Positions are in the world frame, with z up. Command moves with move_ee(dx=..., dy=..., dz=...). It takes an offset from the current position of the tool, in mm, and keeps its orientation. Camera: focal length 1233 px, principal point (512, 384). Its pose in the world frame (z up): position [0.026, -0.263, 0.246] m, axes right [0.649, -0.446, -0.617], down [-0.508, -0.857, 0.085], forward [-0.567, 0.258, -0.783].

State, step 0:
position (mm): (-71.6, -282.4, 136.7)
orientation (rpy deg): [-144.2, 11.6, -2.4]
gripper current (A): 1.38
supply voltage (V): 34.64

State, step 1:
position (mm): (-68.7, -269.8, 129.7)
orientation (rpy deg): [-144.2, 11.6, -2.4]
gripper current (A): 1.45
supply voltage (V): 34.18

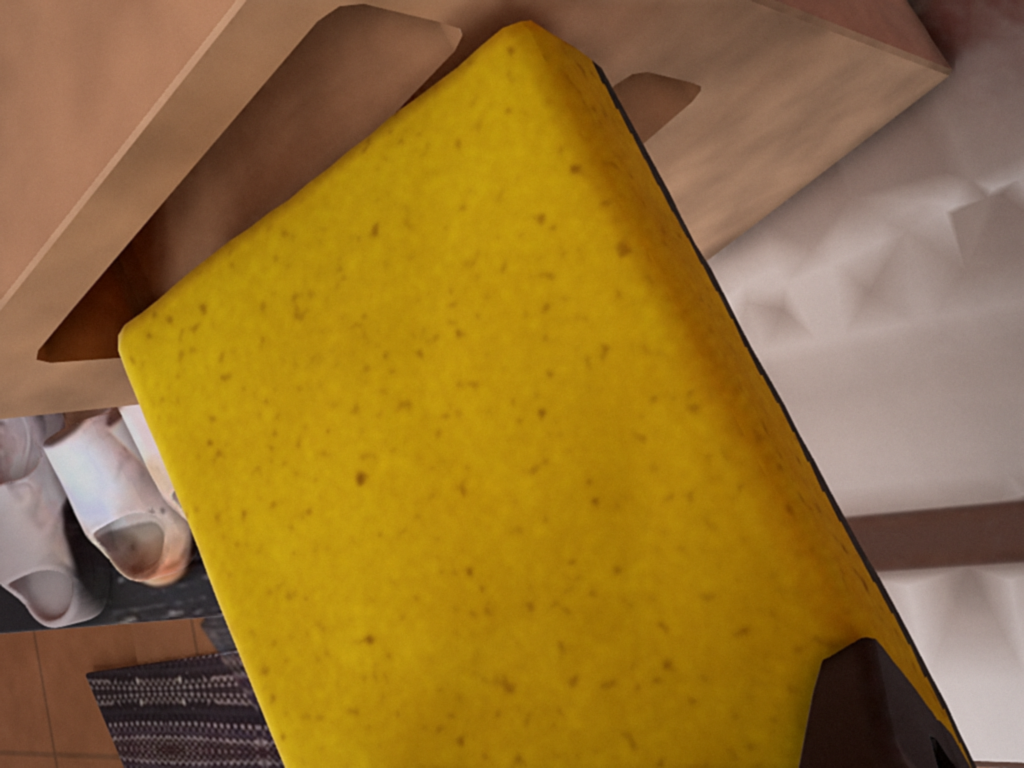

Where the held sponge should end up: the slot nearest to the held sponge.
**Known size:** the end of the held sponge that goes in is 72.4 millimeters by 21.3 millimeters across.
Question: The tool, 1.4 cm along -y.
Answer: move_ee(dx=0.0, dy=-14.0, dz=0.0)
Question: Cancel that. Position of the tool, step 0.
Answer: (-71.6, -282.4, 136.7)
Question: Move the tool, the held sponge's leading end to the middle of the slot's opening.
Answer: move_ee(dx=-8.9, dy=3.5, dz=9.6)
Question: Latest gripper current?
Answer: 1.45 A
